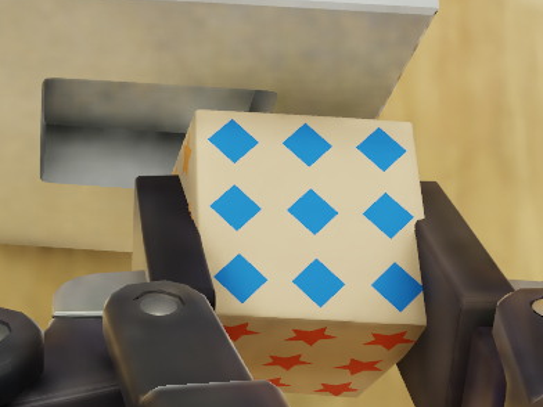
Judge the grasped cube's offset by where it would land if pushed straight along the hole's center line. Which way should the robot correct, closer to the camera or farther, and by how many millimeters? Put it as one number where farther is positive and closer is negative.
+4 mm
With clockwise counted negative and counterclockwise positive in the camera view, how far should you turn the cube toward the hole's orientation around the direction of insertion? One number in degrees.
+3°
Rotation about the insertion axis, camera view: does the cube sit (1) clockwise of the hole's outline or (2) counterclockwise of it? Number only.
1
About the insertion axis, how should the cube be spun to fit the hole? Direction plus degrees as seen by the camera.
CCW 3°
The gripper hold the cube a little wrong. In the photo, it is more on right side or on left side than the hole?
Right side
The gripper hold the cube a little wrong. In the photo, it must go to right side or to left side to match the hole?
Left side
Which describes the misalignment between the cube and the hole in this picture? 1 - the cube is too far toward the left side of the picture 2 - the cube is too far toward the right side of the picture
2
